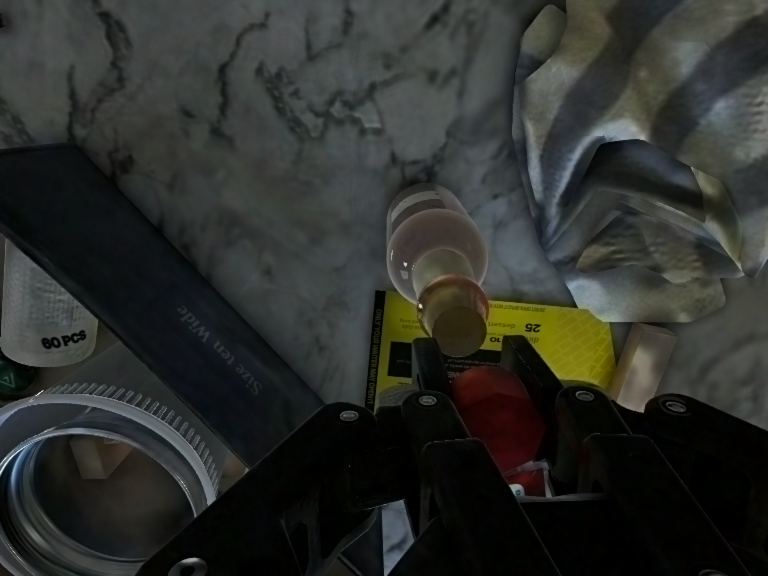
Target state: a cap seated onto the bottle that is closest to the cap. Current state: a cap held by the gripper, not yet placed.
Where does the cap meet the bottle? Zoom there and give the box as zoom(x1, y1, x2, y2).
zoom(400, 280, 630, 510)
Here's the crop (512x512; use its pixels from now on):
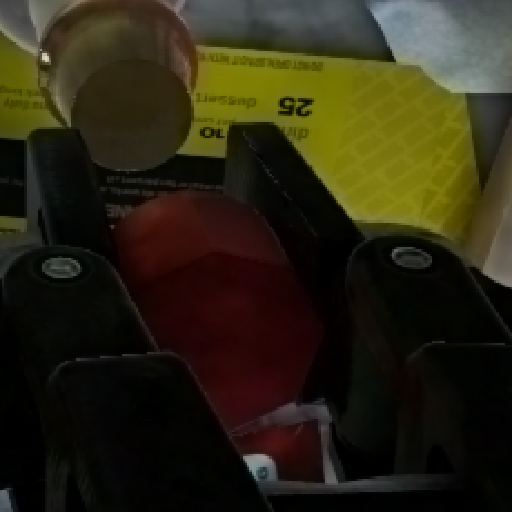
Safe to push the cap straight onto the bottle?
No. Tilt the cap's back end 4° left, pivoting on its leading end. Shift the cap 6.8 mm towards the camera. Then push it straight on.
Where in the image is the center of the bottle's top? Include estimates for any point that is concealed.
(132, 116)
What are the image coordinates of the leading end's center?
(188, 276)
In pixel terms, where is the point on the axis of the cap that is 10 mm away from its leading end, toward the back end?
(208, 322)
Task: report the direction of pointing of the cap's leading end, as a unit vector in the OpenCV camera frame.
[-0.05, -0.32, 0.95]
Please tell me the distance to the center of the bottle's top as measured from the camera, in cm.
17.9 cm
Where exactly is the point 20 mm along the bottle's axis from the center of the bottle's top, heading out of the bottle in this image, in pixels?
(150, 178)
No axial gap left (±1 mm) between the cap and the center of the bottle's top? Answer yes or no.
No
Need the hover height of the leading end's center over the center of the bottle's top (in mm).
34.2
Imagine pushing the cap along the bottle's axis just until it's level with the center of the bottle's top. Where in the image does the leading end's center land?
(149, 155)
